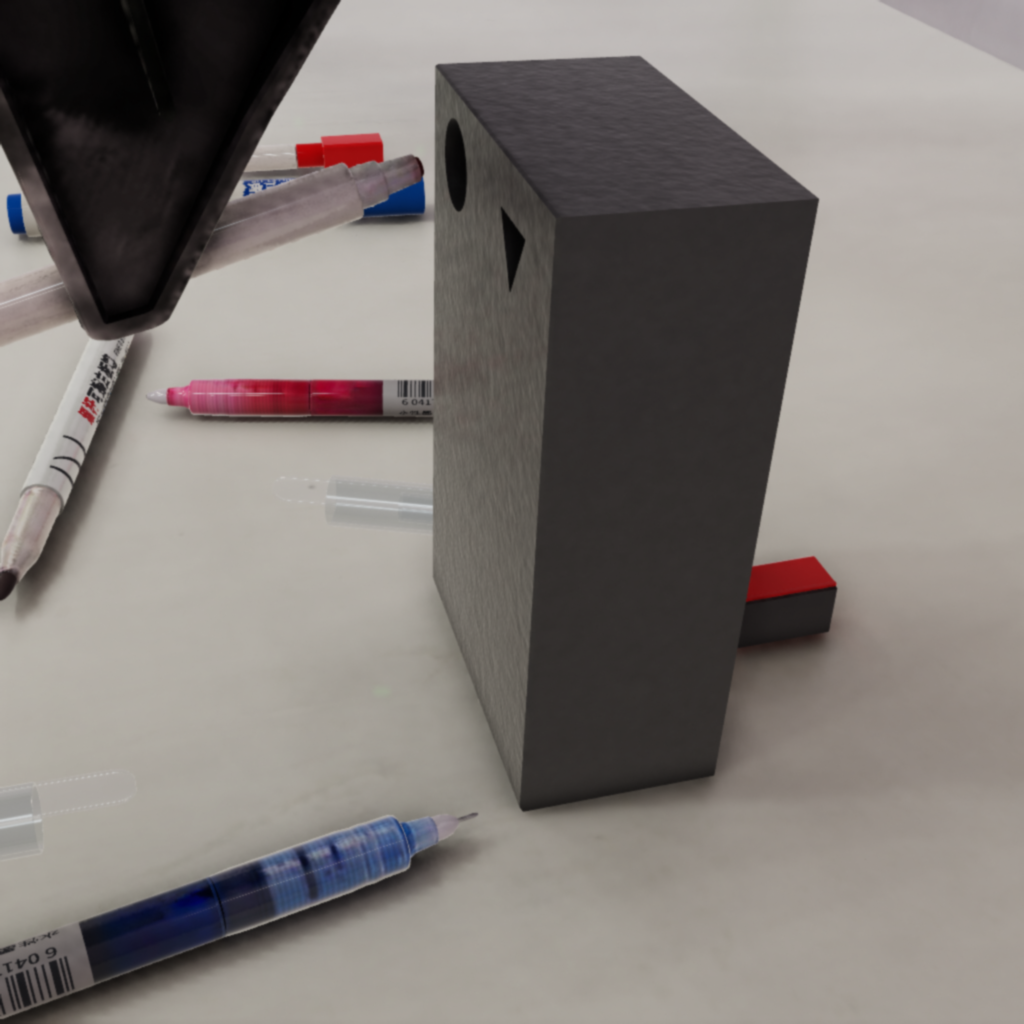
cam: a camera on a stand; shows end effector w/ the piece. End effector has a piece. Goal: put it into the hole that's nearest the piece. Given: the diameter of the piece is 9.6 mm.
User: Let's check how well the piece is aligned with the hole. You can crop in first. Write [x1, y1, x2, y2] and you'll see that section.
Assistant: [180, 0, 540, 360]
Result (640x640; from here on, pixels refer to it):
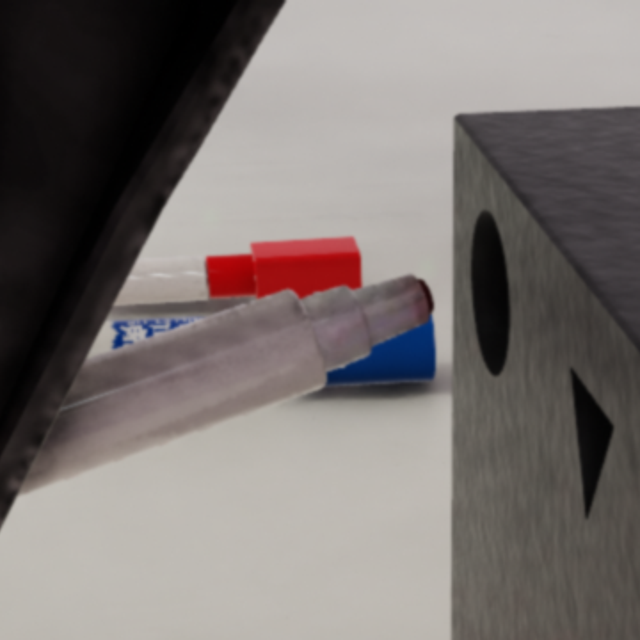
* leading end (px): (429, 294)
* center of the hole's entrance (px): (489, 293)
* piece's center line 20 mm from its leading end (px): (233, 363)
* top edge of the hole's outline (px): (484, 209)
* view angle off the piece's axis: 77 degrees
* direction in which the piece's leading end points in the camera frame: [0.91, -0.38, 0.19]
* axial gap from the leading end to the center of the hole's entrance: 5.8 mm
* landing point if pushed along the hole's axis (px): (488, 290)

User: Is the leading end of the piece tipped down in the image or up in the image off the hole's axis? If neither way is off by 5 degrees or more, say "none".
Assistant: up

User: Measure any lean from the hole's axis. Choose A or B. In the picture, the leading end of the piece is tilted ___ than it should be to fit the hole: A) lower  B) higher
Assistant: B
